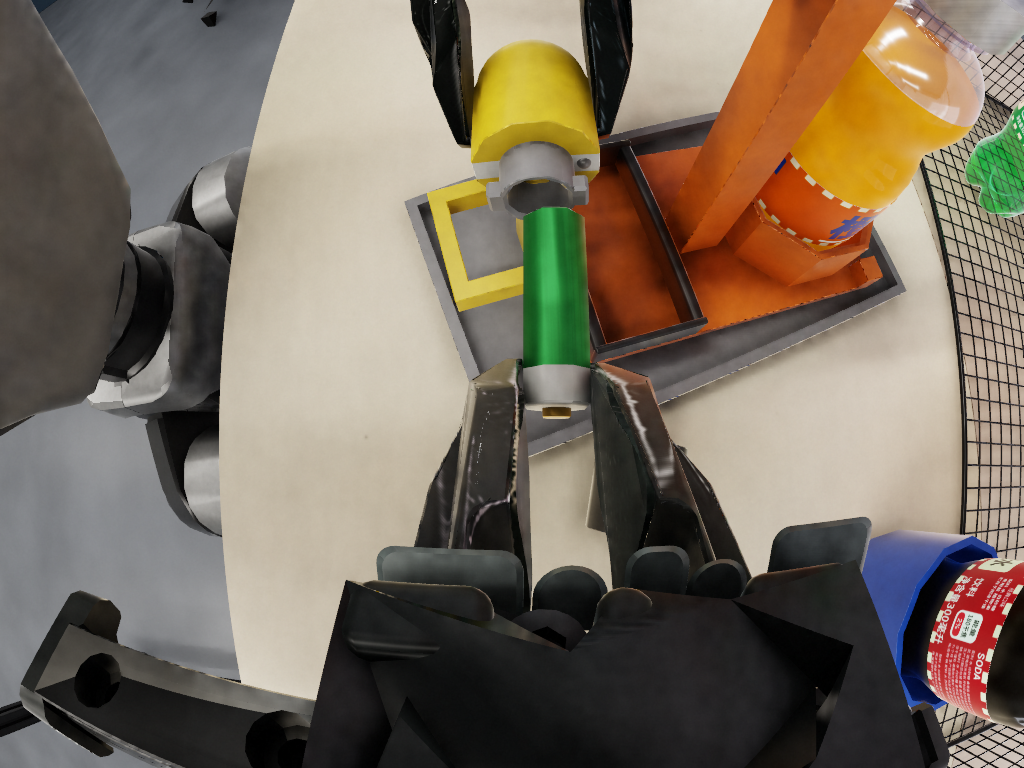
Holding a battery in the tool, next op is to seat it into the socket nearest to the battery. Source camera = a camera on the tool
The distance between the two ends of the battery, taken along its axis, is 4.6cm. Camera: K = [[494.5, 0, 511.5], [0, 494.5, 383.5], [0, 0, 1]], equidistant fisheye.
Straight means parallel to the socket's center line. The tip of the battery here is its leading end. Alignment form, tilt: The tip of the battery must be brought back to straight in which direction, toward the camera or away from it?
The tip must be brought back 6.1° away from the camera.
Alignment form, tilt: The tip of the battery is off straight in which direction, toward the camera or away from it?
The tip is off straight by 6.1° toward the camera.
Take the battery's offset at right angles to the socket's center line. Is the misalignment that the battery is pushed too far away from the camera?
No
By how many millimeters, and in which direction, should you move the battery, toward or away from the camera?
6.6 mm away from the camera
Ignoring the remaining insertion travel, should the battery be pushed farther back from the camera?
Yes.
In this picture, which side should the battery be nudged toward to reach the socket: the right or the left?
It should be nudged toward the left.
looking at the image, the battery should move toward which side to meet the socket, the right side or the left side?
the left side
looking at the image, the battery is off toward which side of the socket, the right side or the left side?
the right side
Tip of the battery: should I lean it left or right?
Left.
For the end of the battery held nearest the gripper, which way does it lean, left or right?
left
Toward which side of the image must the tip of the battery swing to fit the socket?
Left
